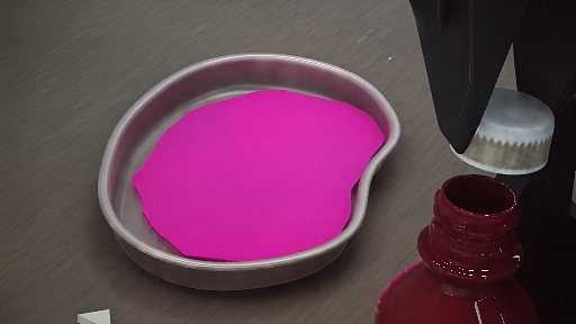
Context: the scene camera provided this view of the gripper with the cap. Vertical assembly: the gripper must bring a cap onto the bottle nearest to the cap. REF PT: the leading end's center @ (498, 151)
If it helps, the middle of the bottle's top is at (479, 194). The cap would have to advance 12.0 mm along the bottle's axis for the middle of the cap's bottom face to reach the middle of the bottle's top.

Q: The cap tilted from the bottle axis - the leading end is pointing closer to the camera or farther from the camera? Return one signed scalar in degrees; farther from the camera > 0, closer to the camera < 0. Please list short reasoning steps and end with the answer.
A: Leading end at (498, 151)
10 mm back along its center line: (504, 122)
If it were straight, that would be at (503, 123)
The difference has a component of 1.0 px farther from the camera
At about 1.58 px/mm, that's 1.0 / 1.58 = 0.6 mm
Its rear end leans asin(0.6 / 10) = 3° that way, so its leading end points closer to the camera
=> -3
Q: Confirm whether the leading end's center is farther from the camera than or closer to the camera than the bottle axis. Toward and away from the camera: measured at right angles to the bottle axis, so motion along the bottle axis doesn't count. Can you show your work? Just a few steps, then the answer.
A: Leading end at (498, 151), bottle at (479, 194)
Gap along the axis ≈ 12.0 mm
Pushed straight on, it lands at (492, 184)
Its miss has a component of 12.1 px farther from the camera
Scale that way ≈ 1.67 px/mm
Offset = 12.1 / 1.67 = 7.2 mm
=> farther
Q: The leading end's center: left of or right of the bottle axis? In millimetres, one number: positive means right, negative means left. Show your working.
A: Leading end at (498, 151), bottle at (479, 194)
Gap along the axis ≈ 12.0 mm
Pushed straight on, it lands at (492, 184)
Its miss has a component of 11.1 px right
Scale that way ≈ 3.26 px/mm
Offset = 11.1 / 3.26 = 3.4 mm
=> 3.4
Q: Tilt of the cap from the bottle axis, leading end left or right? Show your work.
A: Leading end at (498, 151)
10 mm back along its center line: (504, 122)
If it were straight, that would be at (503, 123)
The difference has a component of 1.0 px right
At about 3.33 px/mm, that's 1.0 / 3.33 = 0.3 mm
Its rear end leans asin(0.3 / 10) = 2° that way, so its leading end points left
=> left
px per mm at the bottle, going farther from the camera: 1.7
